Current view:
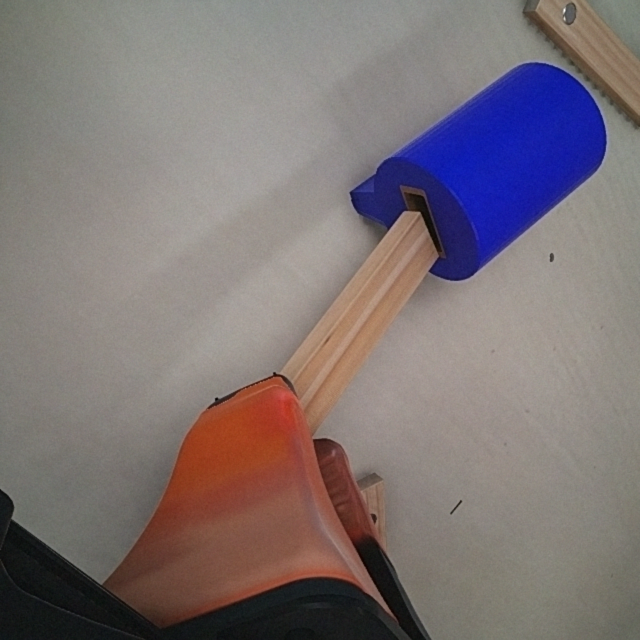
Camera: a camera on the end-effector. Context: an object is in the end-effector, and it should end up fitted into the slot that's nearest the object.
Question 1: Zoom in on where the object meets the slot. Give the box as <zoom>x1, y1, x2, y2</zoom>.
<zoom>210, 120, 470, 380</zoom>
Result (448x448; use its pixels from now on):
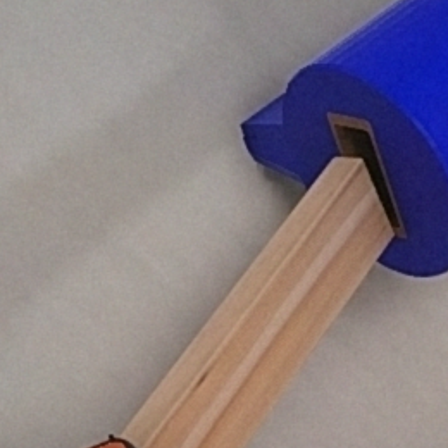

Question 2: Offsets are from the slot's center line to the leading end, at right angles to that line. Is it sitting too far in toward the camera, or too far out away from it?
Too far out away from it

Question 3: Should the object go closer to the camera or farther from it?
Closer

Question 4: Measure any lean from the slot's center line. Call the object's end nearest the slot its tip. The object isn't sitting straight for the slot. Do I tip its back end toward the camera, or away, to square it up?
Away

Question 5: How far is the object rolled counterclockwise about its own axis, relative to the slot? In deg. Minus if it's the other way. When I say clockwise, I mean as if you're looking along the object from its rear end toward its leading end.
-1

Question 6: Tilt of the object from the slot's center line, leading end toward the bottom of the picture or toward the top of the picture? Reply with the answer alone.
Up

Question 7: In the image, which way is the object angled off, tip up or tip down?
Tip up

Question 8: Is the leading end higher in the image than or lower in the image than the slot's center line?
Lower

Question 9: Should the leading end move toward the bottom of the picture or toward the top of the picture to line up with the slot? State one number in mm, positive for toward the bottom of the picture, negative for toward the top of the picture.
-2
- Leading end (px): (365, 195)
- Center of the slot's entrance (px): (367, 176)
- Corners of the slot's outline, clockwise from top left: (333, 123), (368, 131), (400, 228), (366, 218)
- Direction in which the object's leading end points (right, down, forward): [0.55, -0.72, 0.43]
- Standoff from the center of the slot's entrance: 2 mm
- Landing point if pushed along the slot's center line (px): (371, 190)
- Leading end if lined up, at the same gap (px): (360, 181)
